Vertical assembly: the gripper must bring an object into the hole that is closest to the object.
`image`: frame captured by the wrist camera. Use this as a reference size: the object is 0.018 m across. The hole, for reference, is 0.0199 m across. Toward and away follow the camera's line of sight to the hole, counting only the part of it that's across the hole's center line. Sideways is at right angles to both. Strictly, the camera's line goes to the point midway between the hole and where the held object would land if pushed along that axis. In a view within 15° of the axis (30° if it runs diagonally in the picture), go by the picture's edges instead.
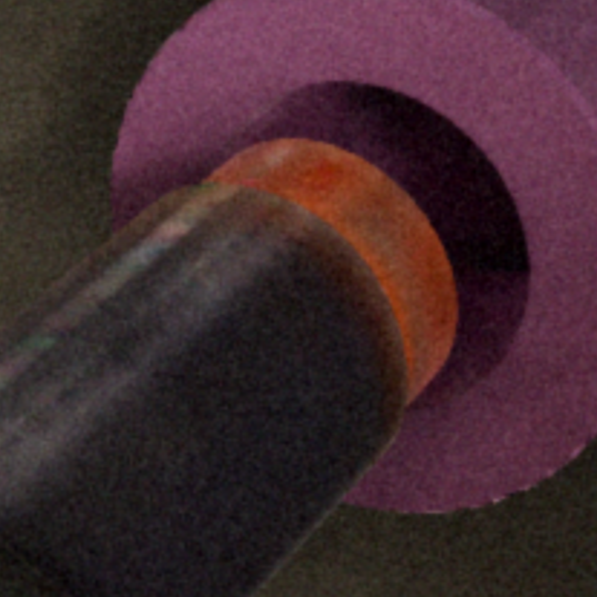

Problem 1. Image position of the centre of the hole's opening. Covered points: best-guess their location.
(361, 248)

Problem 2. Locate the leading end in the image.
(327, 269)

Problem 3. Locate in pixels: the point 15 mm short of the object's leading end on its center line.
(189, 400)

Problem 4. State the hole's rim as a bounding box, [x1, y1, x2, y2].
[204, 81, 528, 411]

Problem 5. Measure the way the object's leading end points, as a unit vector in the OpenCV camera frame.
[0.54, -0.32, 0.78]

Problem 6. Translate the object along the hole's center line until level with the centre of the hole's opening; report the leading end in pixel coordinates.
(352, 246)

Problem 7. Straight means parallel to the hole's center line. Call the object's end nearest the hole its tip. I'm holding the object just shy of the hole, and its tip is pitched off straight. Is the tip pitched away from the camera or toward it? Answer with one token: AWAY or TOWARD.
TOWARD

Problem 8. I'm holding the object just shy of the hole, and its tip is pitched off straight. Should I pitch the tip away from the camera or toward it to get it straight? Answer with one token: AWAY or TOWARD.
AWAY

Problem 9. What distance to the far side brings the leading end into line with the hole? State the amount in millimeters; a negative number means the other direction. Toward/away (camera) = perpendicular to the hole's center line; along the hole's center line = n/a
-0.4

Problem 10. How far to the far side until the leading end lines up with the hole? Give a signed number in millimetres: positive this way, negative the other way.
-0.4

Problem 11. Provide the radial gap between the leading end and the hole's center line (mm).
0.6
